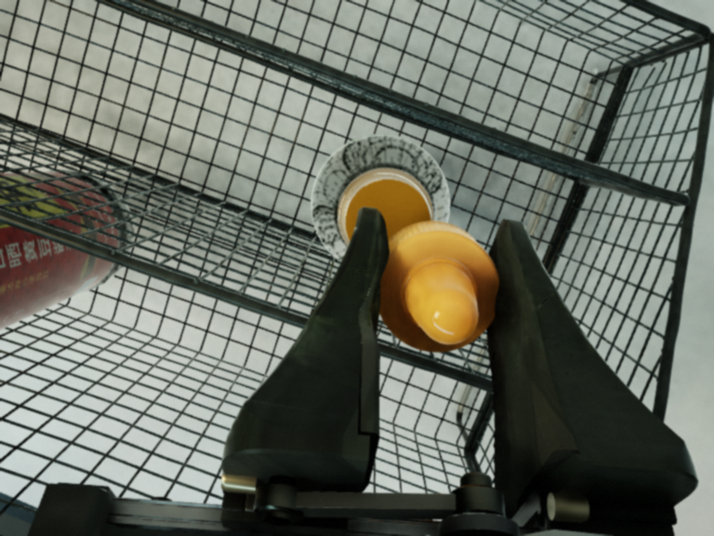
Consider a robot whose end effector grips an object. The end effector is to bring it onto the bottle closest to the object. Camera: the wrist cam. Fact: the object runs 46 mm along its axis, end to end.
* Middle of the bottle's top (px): (388, 222)
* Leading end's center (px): (431, 278)
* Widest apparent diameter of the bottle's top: 86 px
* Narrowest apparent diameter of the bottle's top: 84 px
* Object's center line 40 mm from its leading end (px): (448, 314)
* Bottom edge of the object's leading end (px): (429, 334)
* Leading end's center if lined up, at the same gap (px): (391, 230)
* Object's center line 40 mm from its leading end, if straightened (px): (453, 314)
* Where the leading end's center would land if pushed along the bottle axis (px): (423, 265)
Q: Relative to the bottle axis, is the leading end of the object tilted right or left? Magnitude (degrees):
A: Right, 1.3 deg
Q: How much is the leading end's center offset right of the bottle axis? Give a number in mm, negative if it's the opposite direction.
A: +10.7
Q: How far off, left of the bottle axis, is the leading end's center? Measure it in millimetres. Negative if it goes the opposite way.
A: -10.7
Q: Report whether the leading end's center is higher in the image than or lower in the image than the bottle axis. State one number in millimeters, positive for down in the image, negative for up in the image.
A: +12.9
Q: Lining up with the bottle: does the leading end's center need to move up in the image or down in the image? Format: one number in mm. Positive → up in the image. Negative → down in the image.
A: +12.9
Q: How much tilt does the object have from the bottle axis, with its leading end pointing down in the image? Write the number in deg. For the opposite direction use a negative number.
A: 0.0
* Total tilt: 1.3 deg
